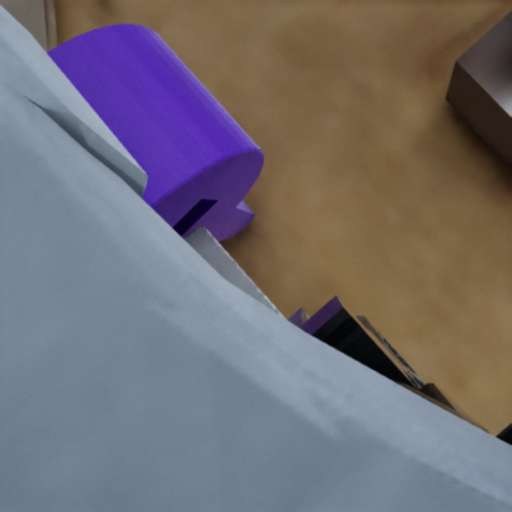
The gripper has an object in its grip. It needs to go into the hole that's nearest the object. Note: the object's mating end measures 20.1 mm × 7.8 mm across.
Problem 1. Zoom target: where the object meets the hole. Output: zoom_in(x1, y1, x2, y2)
zoom_in(70, 140, 260, 330)
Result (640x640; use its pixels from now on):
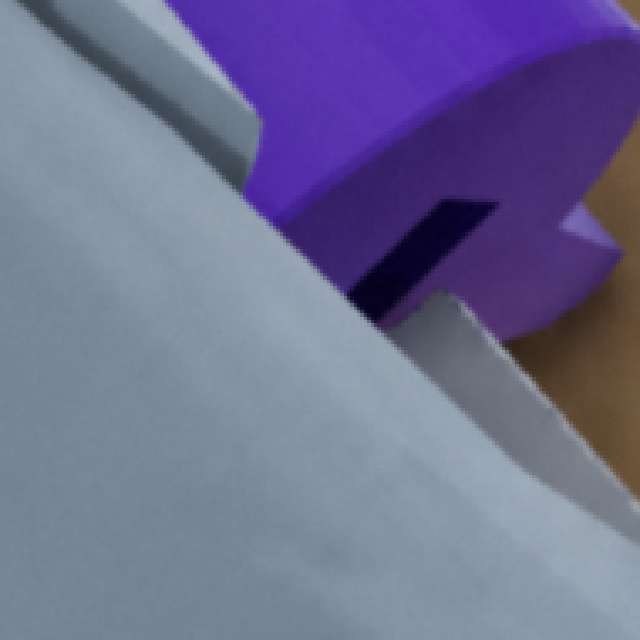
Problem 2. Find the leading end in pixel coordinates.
[351, 374]
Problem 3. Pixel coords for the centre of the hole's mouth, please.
[358, 313]
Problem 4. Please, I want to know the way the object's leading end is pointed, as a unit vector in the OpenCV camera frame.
[-0.65, -0.74, 0.18]
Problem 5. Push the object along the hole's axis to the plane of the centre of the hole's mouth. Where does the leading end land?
[329, 347]
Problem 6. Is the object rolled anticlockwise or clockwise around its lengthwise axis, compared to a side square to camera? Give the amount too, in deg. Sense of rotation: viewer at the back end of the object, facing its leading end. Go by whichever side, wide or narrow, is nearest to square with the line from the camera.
7 degrees anticlockwise
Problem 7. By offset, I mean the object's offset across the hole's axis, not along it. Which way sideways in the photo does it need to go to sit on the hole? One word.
right
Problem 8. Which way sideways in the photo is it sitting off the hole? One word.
left
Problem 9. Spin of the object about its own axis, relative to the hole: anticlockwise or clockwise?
clockwise
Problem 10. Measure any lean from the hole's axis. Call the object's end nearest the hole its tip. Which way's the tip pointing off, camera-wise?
Away from the camera.
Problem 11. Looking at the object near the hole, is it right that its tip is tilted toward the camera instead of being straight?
No
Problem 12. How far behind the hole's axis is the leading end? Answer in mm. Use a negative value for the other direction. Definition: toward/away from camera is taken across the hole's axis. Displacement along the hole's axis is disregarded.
3
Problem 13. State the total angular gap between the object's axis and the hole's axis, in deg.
4
